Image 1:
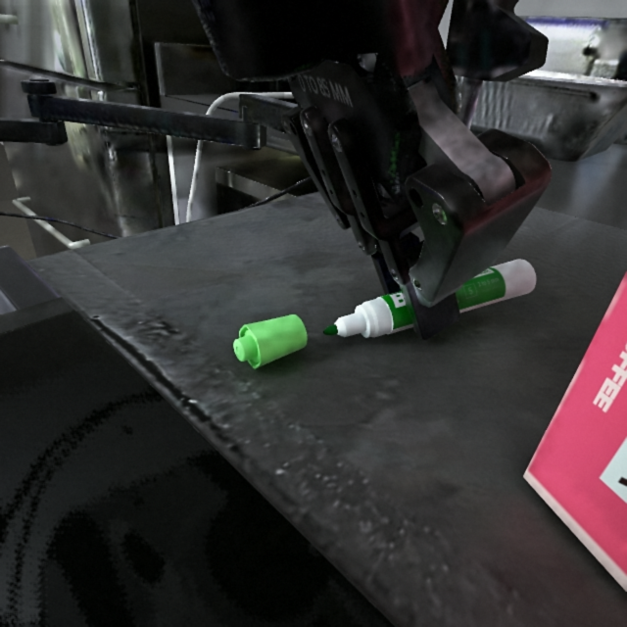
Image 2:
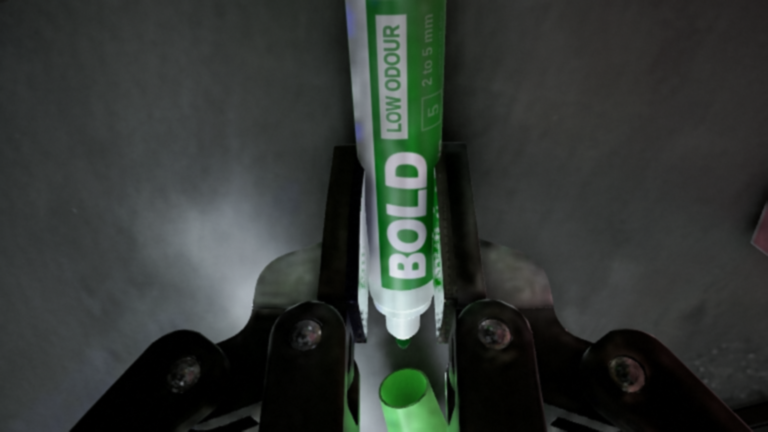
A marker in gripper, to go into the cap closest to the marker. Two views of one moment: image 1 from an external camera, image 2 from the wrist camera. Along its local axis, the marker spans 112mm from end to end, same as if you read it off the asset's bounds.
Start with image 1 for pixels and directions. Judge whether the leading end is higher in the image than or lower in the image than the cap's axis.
Lower

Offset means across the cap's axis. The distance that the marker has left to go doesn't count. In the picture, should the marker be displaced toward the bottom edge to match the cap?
No

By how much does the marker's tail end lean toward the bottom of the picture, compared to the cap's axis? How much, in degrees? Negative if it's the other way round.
+3

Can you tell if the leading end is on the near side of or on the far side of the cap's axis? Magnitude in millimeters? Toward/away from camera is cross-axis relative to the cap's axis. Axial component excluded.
0 mm

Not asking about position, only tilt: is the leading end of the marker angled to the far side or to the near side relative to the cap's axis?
Far side

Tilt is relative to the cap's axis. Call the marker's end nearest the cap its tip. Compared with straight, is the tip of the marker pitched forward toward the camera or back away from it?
The tip is pitched back away from the camera.
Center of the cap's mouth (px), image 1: (297, 331)
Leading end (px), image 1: (323, 332)
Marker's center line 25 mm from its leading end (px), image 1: (373, 318)
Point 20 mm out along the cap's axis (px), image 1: (334, 319)
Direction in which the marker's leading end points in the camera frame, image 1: [-0.93, 0.25, -0.28]
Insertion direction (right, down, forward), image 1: [-0.82, 0.26, -0.51]
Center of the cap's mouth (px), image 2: (403, 387)
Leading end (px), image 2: (403, 346)
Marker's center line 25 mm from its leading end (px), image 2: (401, 281)
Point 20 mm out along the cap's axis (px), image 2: (386, 335)
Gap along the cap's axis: 12 mm
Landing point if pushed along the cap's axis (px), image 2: (413, 377)
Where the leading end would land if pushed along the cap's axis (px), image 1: (300, 340)
